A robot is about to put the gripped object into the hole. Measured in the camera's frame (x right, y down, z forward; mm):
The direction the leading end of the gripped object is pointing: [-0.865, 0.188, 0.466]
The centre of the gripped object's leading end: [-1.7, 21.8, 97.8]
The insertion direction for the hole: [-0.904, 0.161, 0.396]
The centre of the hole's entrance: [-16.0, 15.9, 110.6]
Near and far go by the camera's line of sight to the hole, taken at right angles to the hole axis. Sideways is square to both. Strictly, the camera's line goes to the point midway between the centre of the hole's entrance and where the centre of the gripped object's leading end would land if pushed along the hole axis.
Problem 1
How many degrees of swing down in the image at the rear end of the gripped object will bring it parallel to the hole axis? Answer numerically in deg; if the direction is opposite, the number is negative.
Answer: 1

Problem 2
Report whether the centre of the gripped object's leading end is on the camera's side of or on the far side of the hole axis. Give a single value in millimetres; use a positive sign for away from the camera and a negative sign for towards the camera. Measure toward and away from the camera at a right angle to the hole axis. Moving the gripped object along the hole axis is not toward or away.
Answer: -4.9

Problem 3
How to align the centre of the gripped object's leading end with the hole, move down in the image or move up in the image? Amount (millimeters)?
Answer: Up, 9.4 mm

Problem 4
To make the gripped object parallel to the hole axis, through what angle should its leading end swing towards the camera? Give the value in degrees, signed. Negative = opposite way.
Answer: 5
